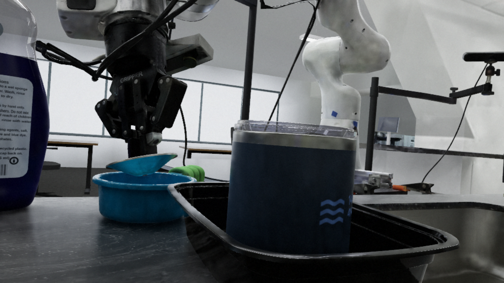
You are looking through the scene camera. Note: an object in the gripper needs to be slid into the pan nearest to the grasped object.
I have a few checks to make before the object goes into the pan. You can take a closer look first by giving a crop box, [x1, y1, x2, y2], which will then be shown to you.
[60, 90, 220, 250]
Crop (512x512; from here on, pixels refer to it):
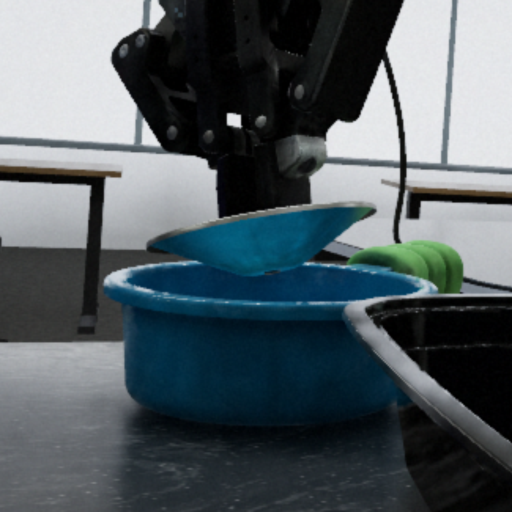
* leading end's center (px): [272, 273]
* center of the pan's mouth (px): [279, 279]
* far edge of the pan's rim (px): [279, 262]
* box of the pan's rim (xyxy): [126, 262, 420, 302]
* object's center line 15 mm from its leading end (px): [266, 234]
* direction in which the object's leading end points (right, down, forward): [0.20, 0.97, -0.12]
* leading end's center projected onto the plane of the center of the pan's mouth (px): [272, 280]
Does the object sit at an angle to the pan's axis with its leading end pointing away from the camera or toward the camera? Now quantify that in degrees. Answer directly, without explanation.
12° toward
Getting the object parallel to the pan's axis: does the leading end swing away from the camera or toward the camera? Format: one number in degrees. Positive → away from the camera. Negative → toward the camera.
12
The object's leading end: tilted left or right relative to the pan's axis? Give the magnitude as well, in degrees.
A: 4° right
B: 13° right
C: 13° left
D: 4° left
B
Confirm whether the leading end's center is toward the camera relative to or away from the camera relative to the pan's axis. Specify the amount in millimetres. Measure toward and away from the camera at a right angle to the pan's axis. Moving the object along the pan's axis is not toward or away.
Can't tell exactly from this view: somewhere between 18.0 mm toward and 0.0 mm. I'd look again from closer, or from another side.
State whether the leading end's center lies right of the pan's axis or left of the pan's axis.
left
